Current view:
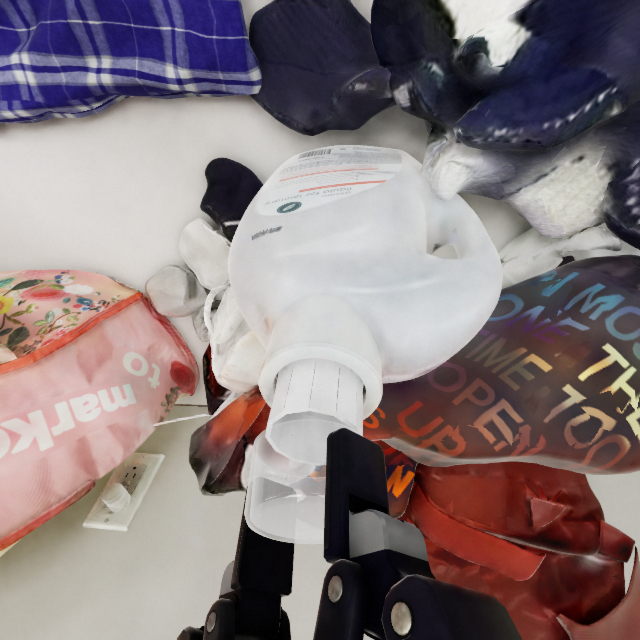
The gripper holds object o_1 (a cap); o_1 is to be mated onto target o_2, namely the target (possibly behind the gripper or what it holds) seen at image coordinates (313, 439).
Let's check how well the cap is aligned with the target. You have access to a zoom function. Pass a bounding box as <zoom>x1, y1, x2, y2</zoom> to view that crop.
<zoom>220, 380, 390, 550</zoom>
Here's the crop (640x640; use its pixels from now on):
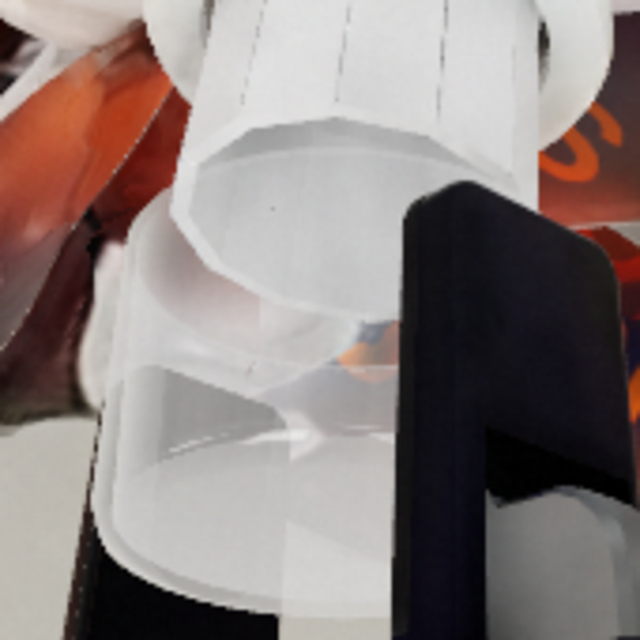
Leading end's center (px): [345, 269]
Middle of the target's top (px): [351, 223]
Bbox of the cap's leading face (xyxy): [126, 147, 563, 367]
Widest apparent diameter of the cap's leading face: 437 px
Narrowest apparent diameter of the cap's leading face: 220 px
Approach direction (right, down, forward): [0.10, -0.61, 0.79]
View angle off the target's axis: 57°
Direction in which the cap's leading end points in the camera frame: [0.02, -0.66, 0.75]
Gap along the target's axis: 5 mm
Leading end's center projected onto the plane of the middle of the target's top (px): [350, 226]
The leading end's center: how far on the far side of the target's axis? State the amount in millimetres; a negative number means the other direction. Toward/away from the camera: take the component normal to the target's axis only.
1
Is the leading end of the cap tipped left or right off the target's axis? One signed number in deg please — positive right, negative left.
-5
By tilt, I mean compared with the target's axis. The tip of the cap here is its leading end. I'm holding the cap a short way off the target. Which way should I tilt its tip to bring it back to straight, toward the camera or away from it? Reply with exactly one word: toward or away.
away
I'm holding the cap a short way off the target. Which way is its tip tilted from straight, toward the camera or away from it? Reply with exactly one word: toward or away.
toward
